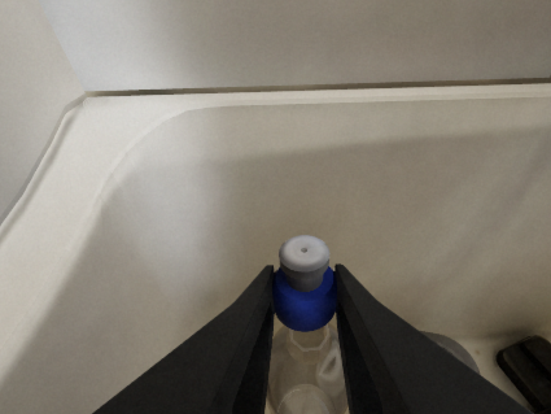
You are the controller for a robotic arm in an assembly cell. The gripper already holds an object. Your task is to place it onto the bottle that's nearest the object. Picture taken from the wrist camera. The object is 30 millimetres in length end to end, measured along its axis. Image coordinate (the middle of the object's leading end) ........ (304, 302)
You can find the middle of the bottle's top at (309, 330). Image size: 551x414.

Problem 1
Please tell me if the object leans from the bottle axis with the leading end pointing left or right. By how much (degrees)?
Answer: Right, 1 degree
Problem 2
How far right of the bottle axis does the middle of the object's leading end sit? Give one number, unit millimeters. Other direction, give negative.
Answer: -2.2
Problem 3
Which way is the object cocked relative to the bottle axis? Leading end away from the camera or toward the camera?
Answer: Toward
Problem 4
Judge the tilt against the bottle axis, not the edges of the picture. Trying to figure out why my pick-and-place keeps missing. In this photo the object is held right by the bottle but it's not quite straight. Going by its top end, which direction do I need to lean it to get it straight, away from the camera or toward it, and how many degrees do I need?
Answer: Toward the camera, 6°
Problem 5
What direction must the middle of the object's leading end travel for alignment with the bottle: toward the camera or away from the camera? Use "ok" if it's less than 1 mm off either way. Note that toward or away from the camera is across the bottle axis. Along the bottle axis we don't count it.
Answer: Away
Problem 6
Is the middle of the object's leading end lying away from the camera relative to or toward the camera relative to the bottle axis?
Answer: Toward
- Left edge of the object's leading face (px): (273, 301)
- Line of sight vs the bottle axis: 25 degrees
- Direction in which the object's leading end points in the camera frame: [0.02, 0.82, 0.57]
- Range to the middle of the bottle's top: 15.1 cm
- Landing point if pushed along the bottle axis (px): (304, 334)
